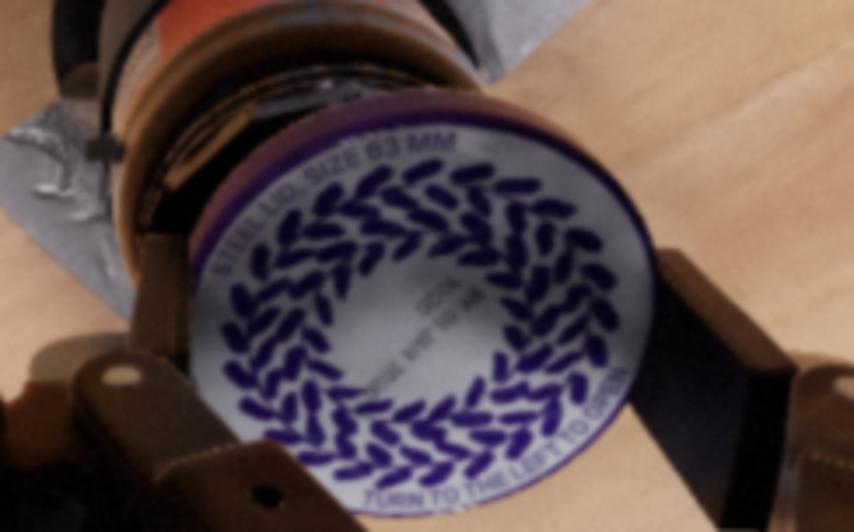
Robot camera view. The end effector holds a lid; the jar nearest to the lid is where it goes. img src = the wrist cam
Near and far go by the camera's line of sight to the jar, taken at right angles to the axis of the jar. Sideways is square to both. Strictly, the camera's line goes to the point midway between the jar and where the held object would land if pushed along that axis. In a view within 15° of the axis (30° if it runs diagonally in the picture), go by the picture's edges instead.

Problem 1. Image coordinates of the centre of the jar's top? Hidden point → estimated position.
[342, 285]
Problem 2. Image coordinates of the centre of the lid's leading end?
[405, 298]
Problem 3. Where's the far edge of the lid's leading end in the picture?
[469, 462]
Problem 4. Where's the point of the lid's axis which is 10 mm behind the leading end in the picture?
[419, 337]
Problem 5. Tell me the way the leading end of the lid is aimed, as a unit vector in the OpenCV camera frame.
[0.01, -0.44, 0.90]
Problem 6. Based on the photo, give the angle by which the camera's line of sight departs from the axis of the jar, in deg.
30
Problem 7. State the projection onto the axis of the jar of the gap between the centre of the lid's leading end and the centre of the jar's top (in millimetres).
5.3
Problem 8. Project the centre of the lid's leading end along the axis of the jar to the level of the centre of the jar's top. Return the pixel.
[397, 280]
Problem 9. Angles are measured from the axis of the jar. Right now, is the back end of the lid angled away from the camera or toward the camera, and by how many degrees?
Away from the camera, 2 degrees
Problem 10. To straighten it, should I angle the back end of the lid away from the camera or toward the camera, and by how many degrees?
Toward the camera, 2 degrees
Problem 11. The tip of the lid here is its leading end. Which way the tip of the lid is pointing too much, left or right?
It points too much to the right.
